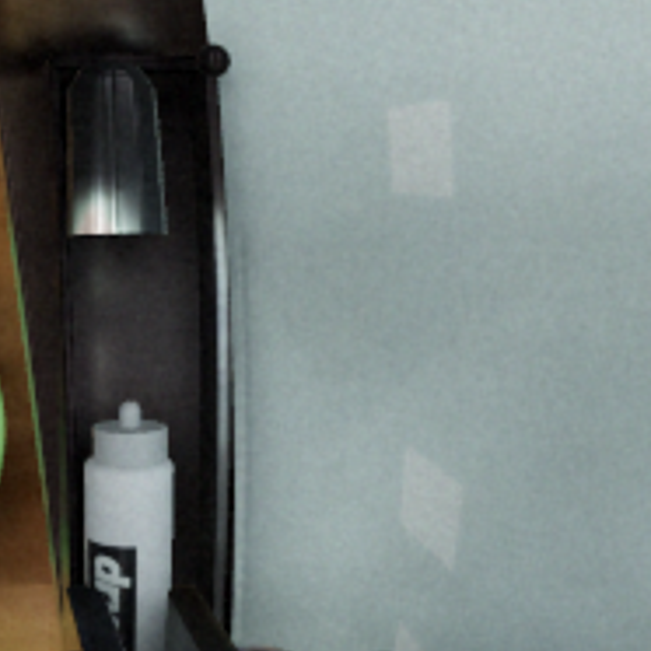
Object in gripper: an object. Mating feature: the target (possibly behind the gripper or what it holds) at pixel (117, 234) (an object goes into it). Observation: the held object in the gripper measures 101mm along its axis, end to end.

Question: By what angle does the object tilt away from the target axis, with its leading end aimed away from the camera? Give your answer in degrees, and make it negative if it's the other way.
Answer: 0
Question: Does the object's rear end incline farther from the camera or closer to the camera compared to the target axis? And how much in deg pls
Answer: 0 degrees
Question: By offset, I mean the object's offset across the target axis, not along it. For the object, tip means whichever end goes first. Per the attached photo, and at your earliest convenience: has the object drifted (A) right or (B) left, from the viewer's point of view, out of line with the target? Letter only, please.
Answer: A
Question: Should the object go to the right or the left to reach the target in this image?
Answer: The left
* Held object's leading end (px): (129, 400)
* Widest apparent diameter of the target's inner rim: 83 px
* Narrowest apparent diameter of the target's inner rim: 4 px
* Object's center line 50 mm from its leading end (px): (128, 637)
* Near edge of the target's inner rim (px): (117, 232)
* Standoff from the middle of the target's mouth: 32.0 mm
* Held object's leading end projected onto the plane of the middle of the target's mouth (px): (125, 234)
